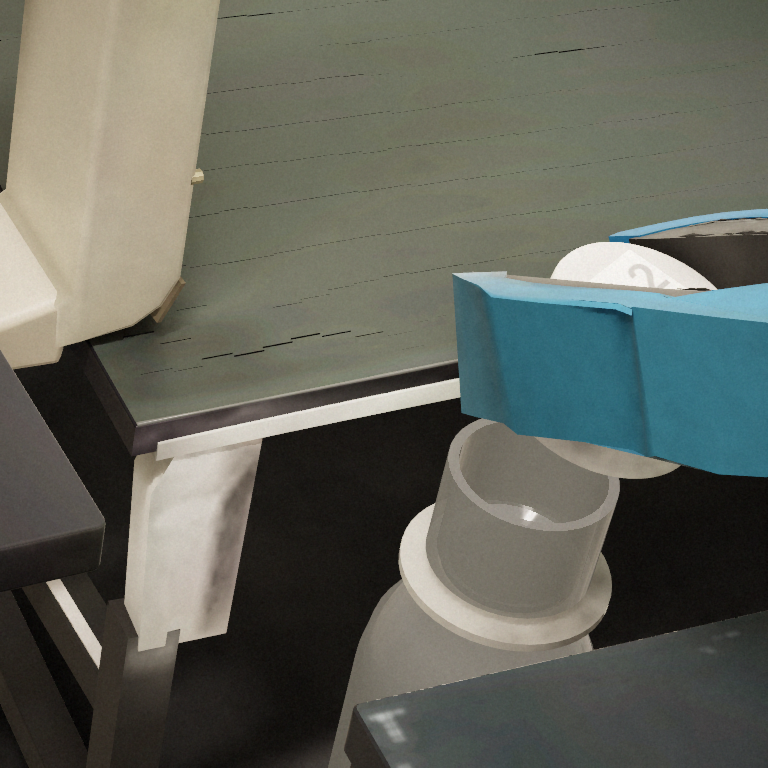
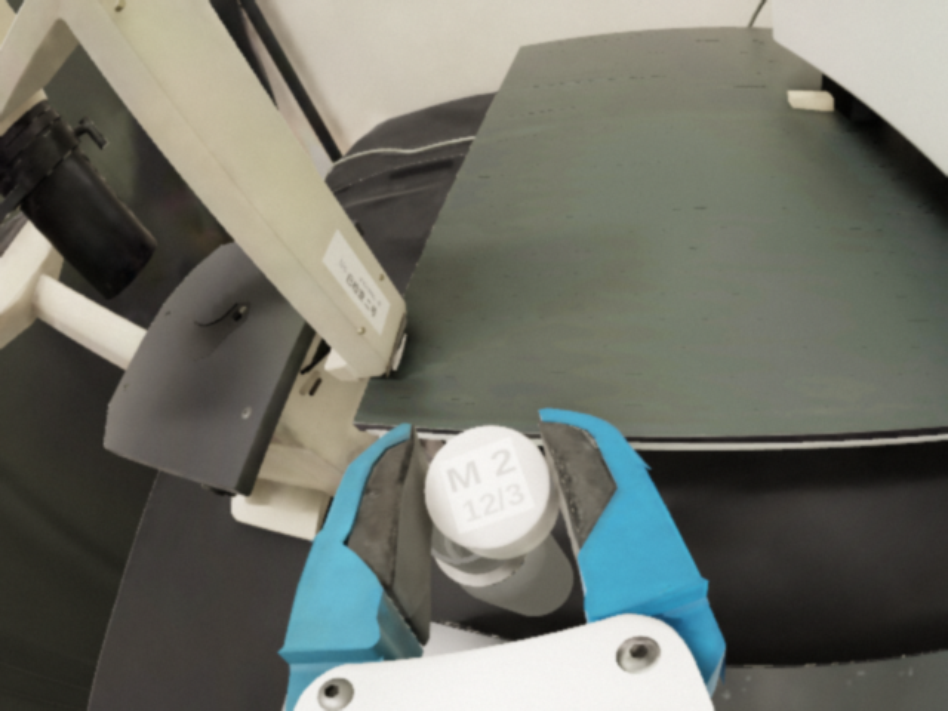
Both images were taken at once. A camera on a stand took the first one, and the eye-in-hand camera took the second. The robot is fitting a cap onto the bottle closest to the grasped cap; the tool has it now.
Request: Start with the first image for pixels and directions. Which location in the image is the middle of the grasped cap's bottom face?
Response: [600, 404]
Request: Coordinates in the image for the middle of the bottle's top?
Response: [534, 470]
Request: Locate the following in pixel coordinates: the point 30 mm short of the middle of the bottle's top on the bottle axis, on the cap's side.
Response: [567, 354]
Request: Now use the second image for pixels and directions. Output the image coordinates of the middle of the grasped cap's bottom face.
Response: [501, 502]
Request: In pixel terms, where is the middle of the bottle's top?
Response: [459, 519]
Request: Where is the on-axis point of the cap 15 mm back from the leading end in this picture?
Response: [493, 493]
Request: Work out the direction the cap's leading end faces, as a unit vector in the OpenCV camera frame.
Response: [0.24, 0.48, 0.84]
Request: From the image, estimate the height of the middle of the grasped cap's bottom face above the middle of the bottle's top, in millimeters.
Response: 8
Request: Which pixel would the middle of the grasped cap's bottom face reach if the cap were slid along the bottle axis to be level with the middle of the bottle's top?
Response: [507, 508]
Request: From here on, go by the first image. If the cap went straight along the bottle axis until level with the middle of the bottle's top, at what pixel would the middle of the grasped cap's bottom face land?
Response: [591, 434]
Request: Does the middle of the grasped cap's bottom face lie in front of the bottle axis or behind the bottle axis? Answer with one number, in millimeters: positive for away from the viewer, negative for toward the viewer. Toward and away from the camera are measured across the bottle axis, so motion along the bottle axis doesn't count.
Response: 17
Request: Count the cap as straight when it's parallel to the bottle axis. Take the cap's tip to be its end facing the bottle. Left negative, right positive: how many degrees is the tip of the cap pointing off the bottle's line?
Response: -8°
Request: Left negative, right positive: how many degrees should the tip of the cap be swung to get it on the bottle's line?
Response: 8°
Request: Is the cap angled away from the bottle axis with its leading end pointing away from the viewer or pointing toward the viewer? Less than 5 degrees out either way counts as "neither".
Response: neither
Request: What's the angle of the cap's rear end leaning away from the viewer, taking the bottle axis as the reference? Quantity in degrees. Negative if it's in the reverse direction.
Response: -1
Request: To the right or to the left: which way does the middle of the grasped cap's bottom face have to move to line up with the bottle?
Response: Left
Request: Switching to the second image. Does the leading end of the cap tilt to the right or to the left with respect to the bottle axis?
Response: Left
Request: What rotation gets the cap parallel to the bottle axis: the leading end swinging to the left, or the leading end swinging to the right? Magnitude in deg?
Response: 3 degrees right
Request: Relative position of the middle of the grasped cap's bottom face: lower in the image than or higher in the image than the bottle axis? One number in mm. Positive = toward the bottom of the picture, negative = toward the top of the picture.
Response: -2
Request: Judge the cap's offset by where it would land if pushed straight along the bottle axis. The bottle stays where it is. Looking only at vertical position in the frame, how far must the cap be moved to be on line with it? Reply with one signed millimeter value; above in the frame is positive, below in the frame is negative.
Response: -2 mm
